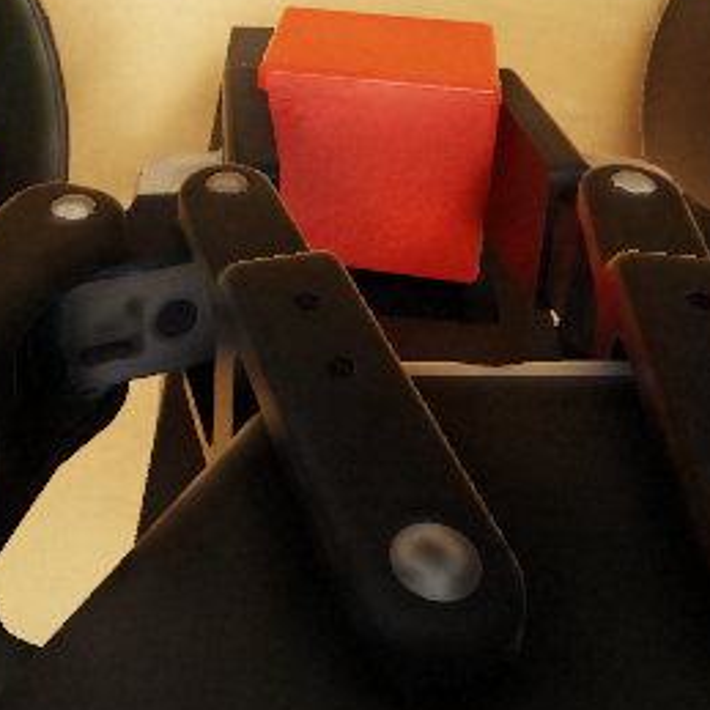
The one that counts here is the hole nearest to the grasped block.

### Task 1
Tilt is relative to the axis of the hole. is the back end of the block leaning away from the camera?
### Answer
yes
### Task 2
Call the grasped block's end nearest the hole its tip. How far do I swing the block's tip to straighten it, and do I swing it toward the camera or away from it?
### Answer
4°, away from the camera
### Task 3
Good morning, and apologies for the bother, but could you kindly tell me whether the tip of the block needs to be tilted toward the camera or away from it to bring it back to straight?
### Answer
Away
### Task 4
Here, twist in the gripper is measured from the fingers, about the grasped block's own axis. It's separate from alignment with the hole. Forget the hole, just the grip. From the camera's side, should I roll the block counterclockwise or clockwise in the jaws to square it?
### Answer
counterclockwise
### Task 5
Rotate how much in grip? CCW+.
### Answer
+13°
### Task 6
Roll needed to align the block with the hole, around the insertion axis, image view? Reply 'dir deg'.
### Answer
ccw 7
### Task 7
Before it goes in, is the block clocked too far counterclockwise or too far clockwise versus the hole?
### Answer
clockwise
